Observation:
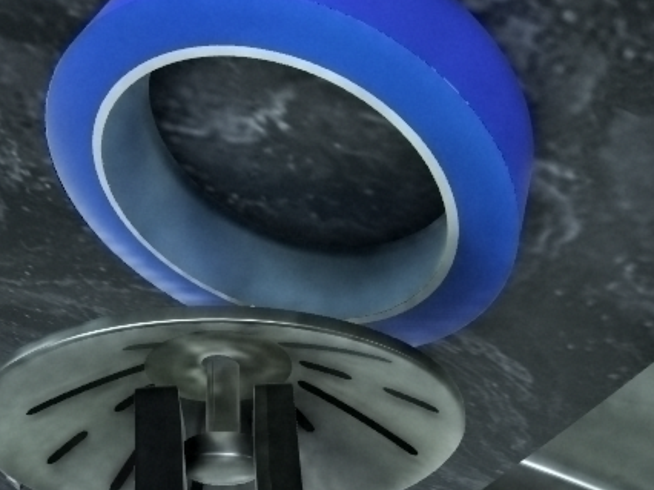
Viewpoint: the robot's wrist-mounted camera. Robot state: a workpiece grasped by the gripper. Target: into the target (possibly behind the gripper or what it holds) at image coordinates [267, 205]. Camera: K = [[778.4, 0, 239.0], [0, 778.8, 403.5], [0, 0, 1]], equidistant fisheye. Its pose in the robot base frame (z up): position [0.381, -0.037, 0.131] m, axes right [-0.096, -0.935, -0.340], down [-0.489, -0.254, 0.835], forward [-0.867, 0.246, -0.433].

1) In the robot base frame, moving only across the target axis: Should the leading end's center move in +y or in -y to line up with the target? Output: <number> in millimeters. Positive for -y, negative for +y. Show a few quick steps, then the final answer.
Move right ≈ -3.5 mm, along [-0.34, -0.94, 0.00]
Move away from the camera ≈ 0.6 mm, along [-0.94, 0.34, 0.00]
y: -3.5 × -0.94 + 0.6 × 0.34 = 3.5 mm
Answer: -3.5
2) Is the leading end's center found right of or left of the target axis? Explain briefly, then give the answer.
Leading end at (217, 360), target at (267, 205)
Gap along the axis ≈ 38.7 mm
Pushed straight in, it lands at (283, 211)
Its miss has a component of 16.9 px right
Scale that way ≈ 4.79 px/mm
Offset = 16.9 / 4.79 = 3.5 mm
Answer: right
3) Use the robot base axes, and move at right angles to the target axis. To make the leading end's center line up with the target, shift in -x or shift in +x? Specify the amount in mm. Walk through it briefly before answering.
Move right ≈ -3.5 mm, along [-0.34, -0.94, 0.00]
Move away from the camera ≈ 0.6 mm, along [-0.94, 0.34, 0.00]
x: -3.5 × -0.34 + 0.6 × -0.94 = 0.6 mm
Answer: 0.6 mm +x
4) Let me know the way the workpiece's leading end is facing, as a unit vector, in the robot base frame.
[0.06, 0.35, -0.93]
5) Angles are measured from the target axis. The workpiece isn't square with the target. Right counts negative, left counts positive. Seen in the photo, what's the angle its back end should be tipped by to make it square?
20°
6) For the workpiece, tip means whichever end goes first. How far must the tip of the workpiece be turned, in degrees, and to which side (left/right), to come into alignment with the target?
20 degrees, right
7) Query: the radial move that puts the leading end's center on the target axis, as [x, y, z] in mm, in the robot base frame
[0.6, 3.5, 0.0]
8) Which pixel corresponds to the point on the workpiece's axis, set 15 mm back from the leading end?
(217, 436)
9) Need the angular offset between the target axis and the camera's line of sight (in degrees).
50
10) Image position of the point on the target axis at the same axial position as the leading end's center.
(199, 354)
